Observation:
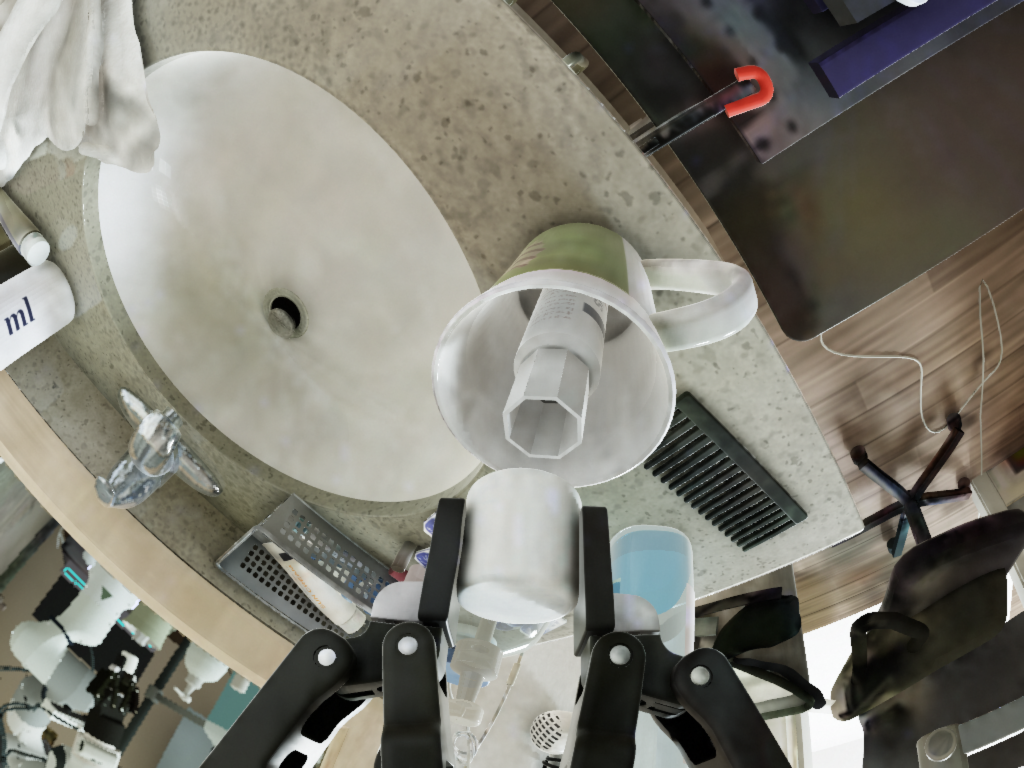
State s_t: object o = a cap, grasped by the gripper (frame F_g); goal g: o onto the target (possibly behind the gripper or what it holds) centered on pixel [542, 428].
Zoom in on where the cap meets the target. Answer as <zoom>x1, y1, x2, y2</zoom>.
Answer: <zoom>390, 270, 700, 580</zoom>
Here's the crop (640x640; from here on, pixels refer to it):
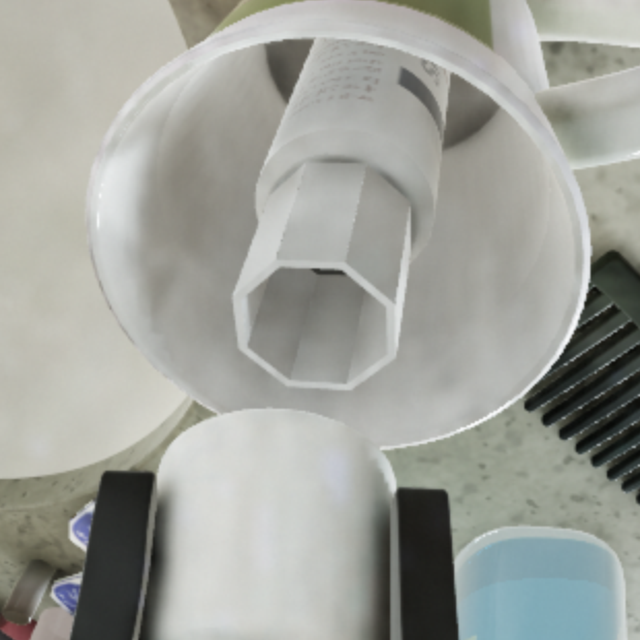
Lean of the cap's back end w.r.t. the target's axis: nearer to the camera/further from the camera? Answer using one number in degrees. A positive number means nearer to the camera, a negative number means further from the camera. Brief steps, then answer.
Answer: If it were straight, the cap would be seen about 48° from end-on
It's seen about 55° from end-on
Its back end leans 55 - 48 = 7° further from the camera, so its leading end points nearer to the camera
Answer: -7
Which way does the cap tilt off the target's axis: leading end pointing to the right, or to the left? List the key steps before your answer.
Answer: Leading end at (277, 475)
20 mm back along its center line: (268, 594)
If it were straight, that would be at (249, 582)
The difference has a component of 21.4 px to the right
At about 7.49 px/mm, that's 21.4 / 7.49 = 2.9 mm
Its back end leans asin(2.9 / 20) = 8° that way, so its leading end points to the left
Answer: left
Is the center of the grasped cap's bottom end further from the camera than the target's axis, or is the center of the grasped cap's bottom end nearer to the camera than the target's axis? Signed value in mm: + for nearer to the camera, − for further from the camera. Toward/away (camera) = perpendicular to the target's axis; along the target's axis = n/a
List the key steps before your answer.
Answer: Leading end at (277, 475), target at (314, 327)
Gap along the axis ≈ 30.4 mm
Pushed straight on, it lands at (310, 344)
Its miss has a component of 17.9 px further from the camera
Scale that way ≈ 4.59 px/mm
Offset = 17.9 / 4.59 = 3.9 mm
Answer: -3.9
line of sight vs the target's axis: 40°
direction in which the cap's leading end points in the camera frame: [0.08, -0.66, 0.75]
